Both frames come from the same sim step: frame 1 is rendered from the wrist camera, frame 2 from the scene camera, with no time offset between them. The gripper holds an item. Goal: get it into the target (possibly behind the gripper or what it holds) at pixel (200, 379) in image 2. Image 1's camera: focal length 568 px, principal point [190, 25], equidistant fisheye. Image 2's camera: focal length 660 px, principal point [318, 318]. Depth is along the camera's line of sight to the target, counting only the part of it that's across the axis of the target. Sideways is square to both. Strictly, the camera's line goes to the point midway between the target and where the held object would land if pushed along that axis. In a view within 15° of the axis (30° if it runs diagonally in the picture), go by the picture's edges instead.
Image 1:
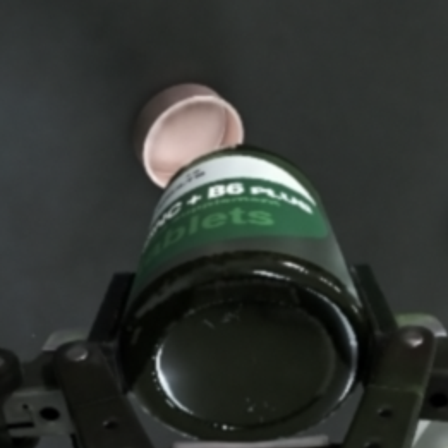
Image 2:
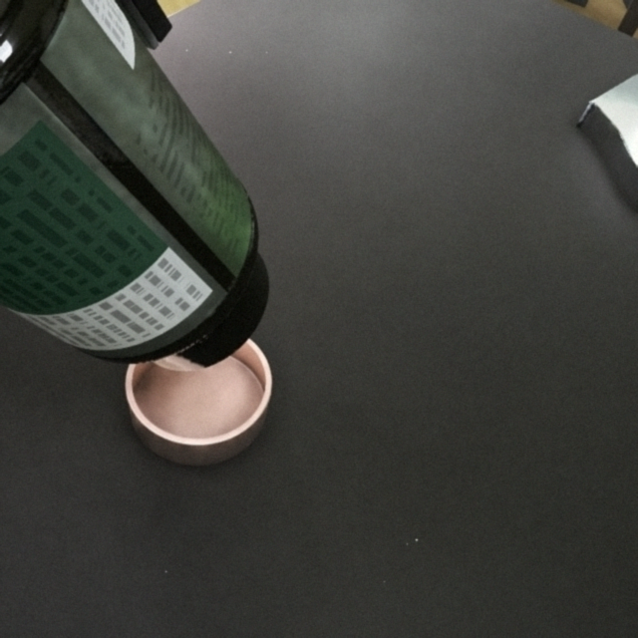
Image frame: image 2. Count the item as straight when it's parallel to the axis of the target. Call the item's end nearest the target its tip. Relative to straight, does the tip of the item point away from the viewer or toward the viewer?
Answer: away
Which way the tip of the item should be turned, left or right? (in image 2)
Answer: It should be turned to the left.
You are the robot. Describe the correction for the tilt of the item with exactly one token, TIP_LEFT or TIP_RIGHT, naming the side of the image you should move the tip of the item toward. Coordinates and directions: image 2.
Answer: TIP_LEFT
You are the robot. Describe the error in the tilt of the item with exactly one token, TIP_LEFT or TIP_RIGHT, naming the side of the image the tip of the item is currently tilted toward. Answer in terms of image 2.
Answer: TIP_RIGHT
